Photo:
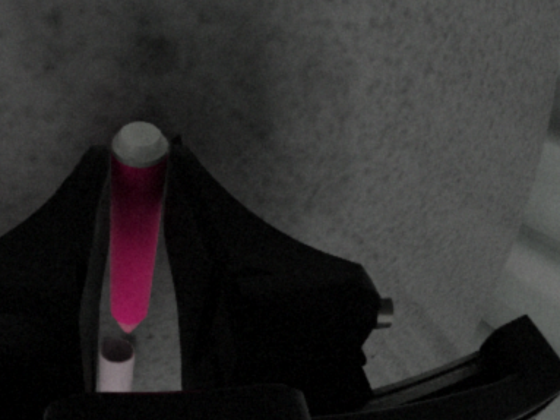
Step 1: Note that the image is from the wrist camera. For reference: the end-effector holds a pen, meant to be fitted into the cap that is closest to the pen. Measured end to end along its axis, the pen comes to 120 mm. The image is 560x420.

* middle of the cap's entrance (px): [117, 350]
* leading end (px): [127, 330]
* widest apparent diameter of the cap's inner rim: 31 px
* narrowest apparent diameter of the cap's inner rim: 23 px
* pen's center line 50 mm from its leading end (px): [131, 275]
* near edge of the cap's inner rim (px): [116, 362]
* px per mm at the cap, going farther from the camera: 1.6
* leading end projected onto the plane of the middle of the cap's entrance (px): [126, 343]
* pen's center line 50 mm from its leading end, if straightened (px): [132, 251]
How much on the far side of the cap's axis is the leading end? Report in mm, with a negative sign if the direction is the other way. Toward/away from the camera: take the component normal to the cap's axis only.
4.9
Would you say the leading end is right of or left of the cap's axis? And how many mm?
right, 4.2 mm
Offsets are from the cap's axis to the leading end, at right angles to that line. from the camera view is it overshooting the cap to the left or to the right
to the right
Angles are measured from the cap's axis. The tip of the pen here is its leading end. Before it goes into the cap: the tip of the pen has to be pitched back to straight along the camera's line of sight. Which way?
Toward the lens
